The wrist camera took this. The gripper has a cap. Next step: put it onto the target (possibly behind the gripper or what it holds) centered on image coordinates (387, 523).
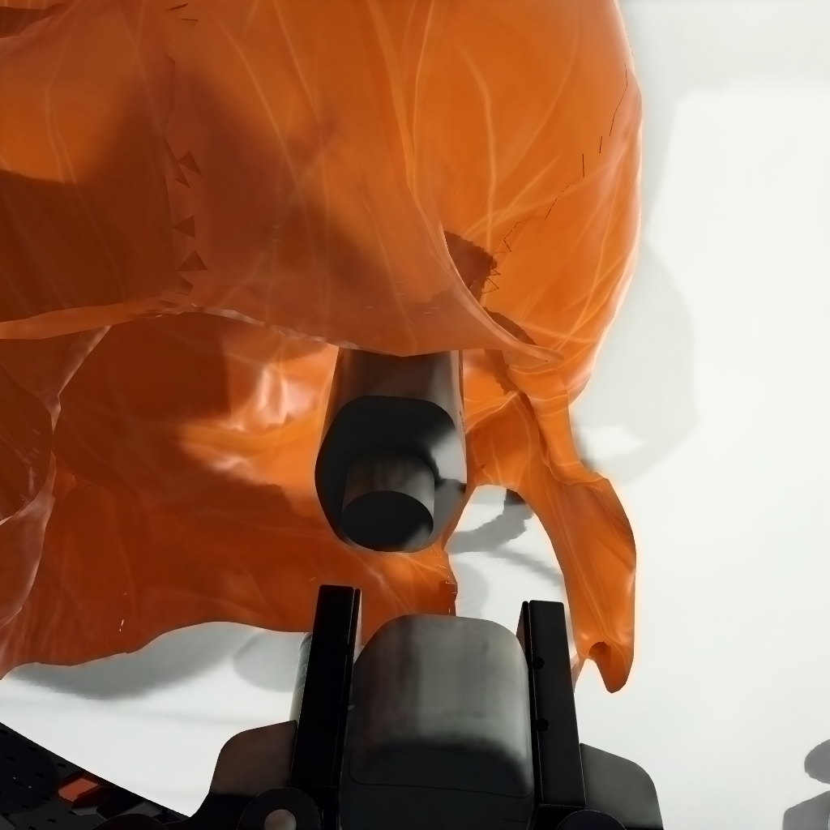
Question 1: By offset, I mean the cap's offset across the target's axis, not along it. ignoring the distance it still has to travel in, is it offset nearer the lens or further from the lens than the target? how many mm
further from the lens, 6.7 mm
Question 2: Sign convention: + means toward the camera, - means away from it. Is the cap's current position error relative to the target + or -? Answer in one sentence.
The error is -.
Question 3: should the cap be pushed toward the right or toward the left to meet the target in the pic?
toward the left
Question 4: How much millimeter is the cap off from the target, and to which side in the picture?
10.8 mm to the right
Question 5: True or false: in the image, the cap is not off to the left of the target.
True
